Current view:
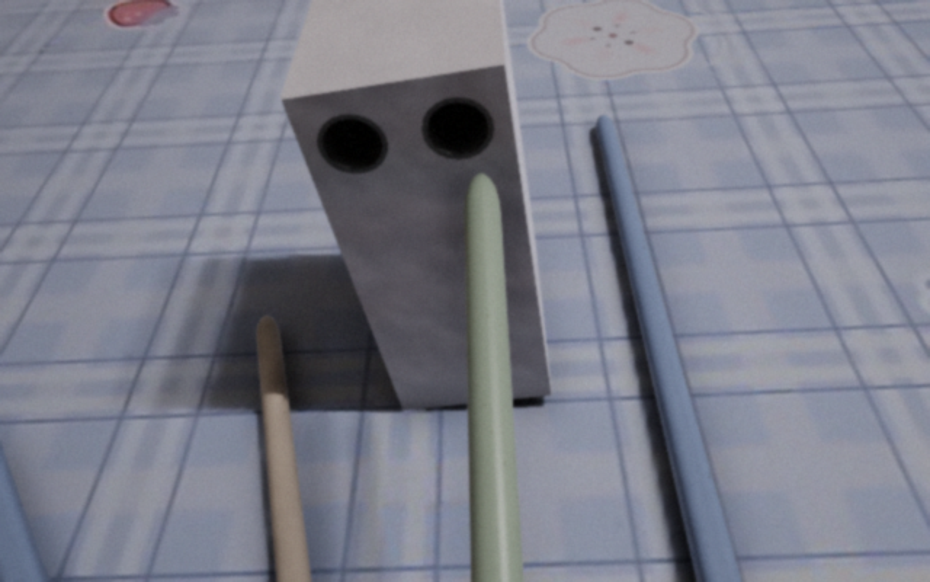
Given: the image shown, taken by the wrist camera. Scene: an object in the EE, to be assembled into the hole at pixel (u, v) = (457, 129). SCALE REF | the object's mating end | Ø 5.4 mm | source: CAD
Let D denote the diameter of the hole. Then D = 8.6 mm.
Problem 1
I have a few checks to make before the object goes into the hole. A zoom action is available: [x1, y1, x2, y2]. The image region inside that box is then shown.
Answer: [340, 40, 630, 330]
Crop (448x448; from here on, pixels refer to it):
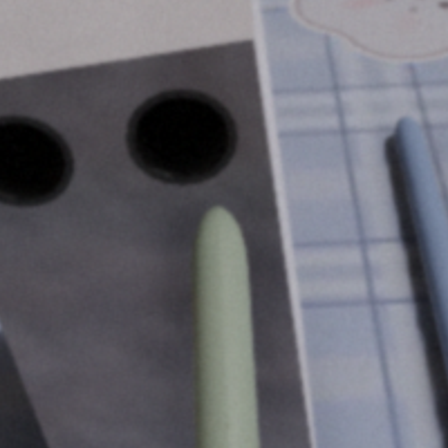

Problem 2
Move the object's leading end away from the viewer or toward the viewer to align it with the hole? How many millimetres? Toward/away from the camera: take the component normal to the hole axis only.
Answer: Toward, 6.9 mm

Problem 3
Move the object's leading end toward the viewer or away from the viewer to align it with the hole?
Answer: Toward

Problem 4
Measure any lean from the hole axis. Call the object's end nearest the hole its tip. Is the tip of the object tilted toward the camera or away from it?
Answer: toward

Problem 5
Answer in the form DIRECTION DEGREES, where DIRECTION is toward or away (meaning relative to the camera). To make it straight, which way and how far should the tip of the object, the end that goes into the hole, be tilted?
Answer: away 14

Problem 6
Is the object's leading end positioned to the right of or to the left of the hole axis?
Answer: Right

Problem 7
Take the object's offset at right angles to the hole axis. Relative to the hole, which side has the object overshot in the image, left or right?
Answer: Right

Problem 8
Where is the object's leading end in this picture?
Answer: (217, 209)

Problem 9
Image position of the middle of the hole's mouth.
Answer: (181, 138)

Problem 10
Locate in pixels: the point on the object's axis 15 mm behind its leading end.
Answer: (222, 340)

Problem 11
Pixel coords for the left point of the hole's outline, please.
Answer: (134, 139)

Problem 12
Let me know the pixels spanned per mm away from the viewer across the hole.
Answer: 9.3

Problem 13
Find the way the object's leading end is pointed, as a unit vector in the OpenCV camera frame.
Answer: [-0.02, -0.86, 0.51]

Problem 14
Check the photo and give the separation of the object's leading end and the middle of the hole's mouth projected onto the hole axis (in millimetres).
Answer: 1.6 mm

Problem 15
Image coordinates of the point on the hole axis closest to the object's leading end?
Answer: (181, 148)

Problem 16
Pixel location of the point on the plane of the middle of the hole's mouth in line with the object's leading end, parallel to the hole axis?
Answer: (216, 199)
